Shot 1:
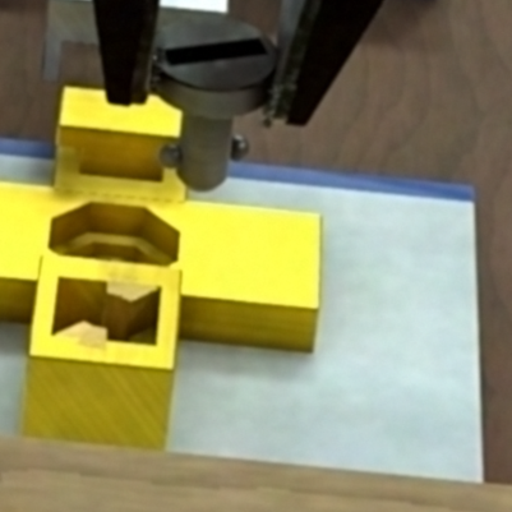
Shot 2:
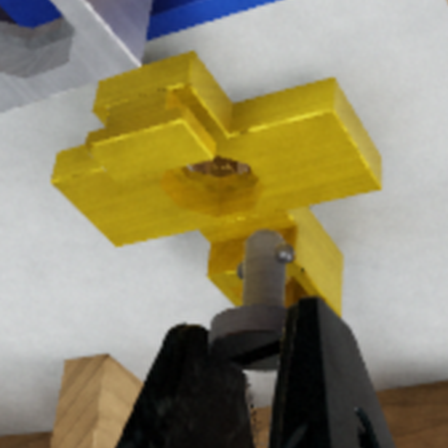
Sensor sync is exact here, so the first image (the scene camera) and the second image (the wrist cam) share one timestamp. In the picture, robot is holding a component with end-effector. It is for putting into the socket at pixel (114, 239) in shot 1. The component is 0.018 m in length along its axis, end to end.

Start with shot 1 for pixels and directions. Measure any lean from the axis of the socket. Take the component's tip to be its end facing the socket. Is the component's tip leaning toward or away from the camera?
It's leaning away from the camera.
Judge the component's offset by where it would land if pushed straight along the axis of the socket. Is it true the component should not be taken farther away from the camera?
No
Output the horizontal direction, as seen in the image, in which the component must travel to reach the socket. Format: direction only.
left
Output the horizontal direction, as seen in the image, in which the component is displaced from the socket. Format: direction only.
right
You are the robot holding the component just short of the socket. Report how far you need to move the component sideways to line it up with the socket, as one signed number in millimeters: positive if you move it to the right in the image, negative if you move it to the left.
-9.1 mm
